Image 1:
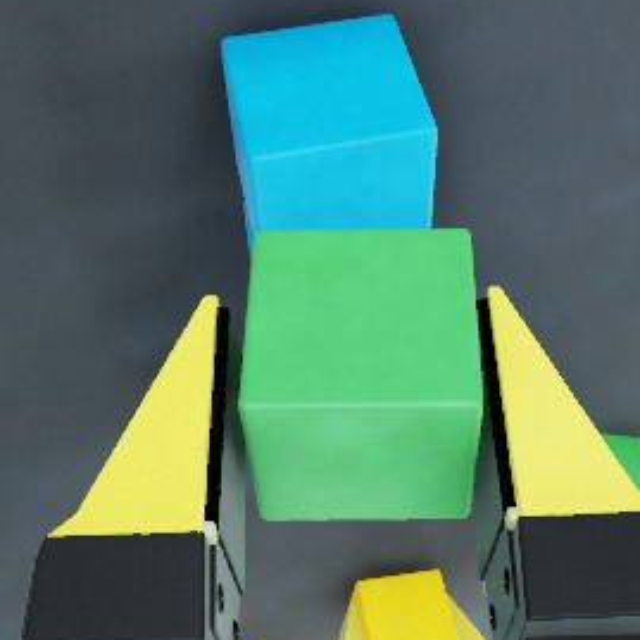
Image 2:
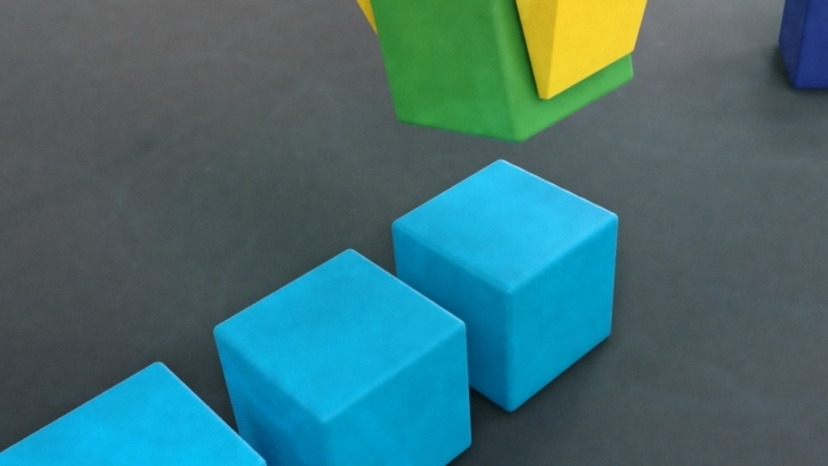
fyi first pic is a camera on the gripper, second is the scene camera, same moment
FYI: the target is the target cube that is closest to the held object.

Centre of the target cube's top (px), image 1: (346, 211)
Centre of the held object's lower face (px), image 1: (364, 293)
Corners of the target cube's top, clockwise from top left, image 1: (246, 160), (440, 129), (431, 253), (262, 284)
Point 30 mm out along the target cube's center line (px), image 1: (390, 358)
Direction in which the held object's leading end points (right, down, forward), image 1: [-0.01, -0.79, 0.61]
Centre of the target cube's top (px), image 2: (503, 217)
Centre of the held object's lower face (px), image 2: (513, 102)
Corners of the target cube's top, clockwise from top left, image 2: (387, 221), (500, 155), (622, 213), (508, 292)
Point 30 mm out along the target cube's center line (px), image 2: (501, 70)
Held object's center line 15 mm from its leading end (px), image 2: (499, 18)
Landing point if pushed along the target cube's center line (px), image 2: (514, 201)
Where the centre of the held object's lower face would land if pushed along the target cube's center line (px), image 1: (334, 191)
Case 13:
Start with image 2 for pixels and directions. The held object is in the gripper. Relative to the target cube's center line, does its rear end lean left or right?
Left
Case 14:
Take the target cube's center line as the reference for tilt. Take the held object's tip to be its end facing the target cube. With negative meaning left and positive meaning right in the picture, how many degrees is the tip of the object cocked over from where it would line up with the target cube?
9°
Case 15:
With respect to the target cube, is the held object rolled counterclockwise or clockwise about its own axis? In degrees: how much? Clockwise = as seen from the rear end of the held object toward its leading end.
Counterclockwise, 1°
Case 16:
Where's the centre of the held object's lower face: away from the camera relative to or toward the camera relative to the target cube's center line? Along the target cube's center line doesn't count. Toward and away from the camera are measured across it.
Away
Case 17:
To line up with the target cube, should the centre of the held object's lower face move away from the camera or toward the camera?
Toward
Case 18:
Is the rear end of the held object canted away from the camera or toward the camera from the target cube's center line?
Away
